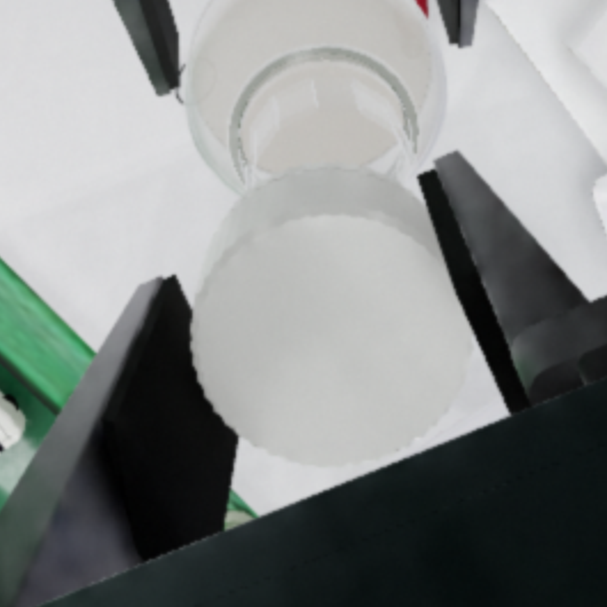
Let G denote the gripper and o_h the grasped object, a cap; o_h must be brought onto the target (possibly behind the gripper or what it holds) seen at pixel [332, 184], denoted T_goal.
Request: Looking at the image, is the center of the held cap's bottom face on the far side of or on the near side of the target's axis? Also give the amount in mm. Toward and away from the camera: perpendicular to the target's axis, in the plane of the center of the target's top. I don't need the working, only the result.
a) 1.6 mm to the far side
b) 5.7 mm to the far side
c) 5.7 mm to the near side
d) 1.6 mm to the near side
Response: d

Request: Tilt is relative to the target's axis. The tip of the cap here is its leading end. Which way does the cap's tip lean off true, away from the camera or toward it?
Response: Away

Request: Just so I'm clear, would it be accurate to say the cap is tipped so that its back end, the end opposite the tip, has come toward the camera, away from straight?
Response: Yes

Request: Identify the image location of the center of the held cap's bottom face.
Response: (328, 280)

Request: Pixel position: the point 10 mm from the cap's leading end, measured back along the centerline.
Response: (330, 312)

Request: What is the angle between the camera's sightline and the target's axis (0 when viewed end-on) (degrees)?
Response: 27

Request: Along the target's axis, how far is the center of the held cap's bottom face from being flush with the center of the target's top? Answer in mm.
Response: 34.0 mm

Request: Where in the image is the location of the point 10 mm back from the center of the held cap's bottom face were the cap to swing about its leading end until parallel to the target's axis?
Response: (333, 319)

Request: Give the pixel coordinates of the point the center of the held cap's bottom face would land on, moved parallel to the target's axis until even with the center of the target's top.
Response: (314, 180)
